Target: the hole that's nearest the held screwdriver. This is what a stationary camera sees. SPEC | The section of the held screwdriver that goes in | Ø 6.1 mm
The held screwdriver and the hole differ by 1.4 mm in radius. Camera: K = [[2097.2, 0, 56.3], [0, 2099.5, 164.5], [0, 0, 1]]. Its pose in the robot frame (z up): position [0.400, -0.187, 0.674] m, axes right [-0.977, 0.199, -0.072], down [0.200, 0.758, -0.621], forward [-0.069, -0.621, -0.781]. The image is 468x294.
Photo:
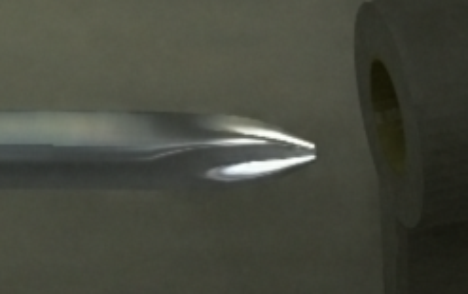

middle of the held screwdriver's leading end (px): (314, 152)
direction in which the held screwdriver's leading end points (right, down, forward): [1.00, 0.01, 0.06]
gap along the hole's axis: 6.1 mm
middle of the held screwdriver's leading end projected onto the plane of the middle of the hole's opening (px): (390, 137)
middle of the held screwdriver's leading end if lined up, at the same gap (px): (311, 130)
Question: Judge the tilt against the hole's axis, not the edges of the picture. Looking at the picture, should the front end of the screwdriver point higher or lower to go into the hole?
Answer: higher
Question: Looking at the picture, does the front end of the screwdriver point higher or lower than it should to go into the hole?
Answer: lower
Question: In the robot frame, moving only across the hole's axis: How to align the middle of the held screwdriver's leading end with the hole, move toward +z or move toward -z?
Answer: +z
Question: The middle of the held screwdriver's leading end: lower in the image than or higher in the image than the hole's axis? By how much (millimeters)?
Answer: lower, 1.7 mm
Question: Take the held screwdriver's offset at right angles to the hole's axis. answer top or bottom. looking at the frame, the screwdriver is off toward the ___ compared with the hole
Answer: bottom
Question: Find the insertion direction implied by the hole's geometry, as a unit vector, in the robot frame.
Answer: [-1.00, 0.00, 0.00]
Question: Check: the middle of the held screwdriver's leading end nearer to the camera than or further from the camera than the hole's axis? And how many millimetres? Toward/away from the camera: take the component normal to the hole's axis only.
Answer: further, 0.5 mm
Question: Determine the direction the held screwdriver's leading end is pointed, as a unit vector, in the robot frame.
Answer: [-0.98, 0.17, -0.12]
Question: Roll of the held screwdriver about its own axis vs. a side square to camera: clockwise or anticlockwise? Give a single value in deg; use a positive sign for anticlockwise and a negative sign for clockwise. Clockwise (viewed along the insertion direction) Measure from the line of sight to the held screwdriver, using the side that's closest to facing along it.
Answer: -27
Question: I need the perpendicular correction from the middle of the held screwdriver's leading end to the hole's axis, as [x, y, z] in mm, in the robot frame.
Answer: [0.0, -1.0, 1.4]
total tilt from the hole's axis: 12 degrees
